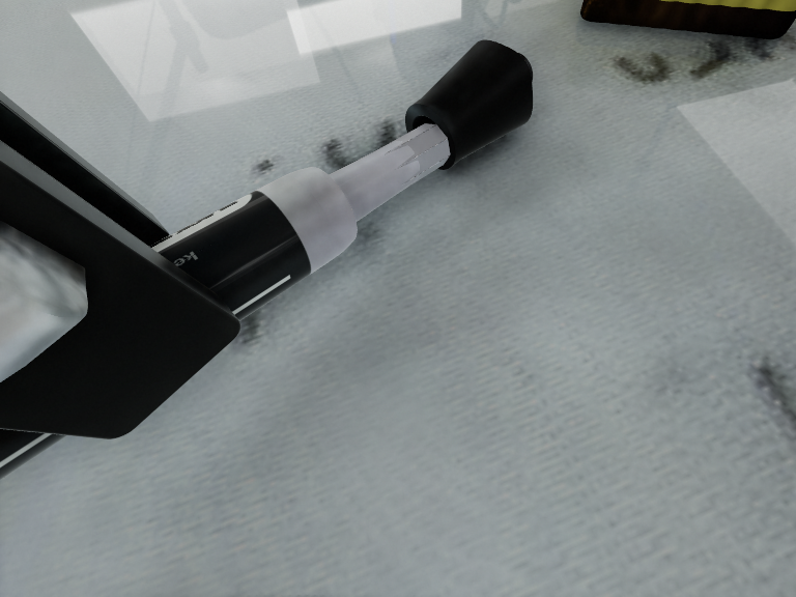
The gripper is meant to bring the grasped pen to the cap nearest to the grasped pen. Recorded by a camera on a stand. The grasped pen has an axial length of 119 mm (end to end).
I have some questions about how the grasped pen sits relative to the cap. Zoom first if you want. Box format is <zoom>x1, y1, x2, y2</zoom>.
<zoom>310, 50, 530, 270</zoom>
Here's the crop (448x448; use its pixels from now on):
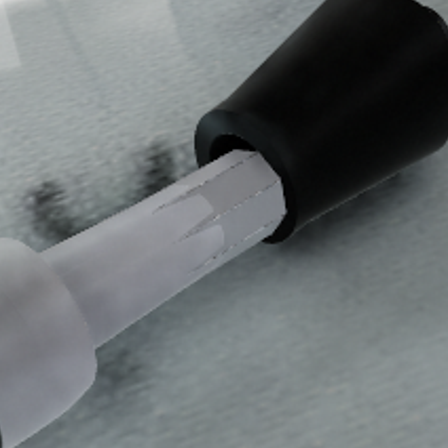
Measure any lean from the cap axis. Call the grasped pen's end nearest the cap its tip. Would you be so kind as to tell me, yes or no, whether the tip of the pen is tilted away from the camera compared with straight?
Yes
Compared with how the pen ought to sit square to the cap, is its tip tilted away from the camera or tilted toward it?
Away from the camera
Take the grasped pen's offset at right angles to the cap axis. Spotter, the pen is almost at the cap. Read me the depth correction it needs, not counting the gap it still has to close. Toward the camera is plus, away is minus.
-2.5 mm
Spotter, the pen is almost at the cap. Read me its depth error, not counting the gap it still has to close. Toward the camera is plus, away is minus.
+2.5 mm
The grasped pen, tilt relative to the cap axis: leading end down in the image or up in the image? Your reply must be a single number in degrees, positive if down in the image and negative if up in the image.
+5
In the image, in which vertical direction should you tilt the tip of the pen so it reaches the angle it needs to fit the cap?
Up
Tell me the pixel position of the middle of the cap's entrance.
[243, 180]
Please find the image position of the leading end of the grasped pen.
[253, 192]
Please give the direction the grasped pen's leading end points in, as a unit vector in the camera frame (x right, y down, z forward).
[0.72, -0.56, 0.40]
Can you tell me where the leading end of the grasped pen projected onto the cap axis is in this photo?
[234, 187]
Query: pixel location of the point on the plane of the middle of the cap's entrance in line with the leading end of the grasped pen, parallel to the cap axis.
[262, 185]
